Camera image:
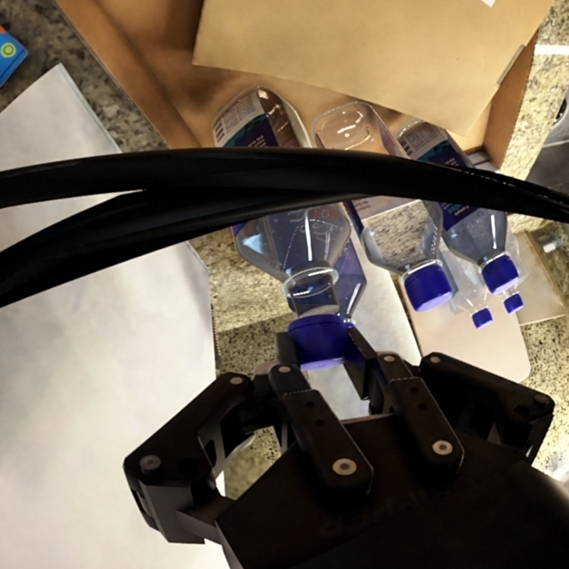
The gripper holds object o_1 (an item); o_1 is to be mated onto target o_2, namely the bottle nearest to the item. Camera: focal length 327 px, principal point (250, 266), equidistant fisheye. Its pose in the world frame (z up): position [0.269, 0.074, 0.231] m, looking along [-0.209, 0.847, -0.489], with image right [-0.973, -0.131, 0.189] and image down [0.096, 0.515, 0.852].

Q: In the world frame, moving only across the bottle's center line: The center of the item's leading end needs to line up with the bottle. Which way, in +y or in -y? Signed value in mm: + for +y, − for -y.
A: 4
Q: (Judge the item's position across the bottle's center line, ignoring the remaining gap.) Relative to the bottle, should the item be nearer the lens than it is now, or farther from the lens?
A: Farther
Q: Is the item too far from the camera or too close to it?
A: Too close to the camera, by 6 mm.
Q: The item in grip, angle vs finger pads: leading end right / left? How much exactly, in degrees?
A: Left, 1°
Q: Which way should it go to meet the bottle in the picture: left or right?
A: Right
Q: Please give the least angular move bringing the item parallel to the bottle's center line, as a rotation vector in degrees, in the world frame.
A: [3, -7, 0]
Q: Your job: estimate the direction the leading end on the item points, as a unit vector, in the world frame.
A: [-0.13, -0.05, -0.99]
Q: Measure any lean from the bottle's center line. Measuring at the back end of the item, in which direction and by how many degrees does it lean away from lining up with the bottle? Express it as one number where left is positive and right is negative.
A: +8°
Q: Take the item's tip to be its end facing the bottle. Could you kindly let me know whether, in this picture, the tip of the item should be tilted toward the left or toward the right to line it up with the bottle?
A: The tip should be tilted toward the left.
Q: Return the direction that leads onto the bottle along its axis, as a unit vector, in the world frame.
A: [0.00, 0.00, -1.00]
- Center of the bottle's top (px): (319, 314)
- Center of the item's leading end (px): (315, 323)
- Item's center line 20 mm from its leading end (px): (319, 361)
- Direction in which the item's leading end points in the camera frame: [-0.06, -0.88, 0.46]
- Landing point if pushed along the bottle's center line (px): (311, 312)
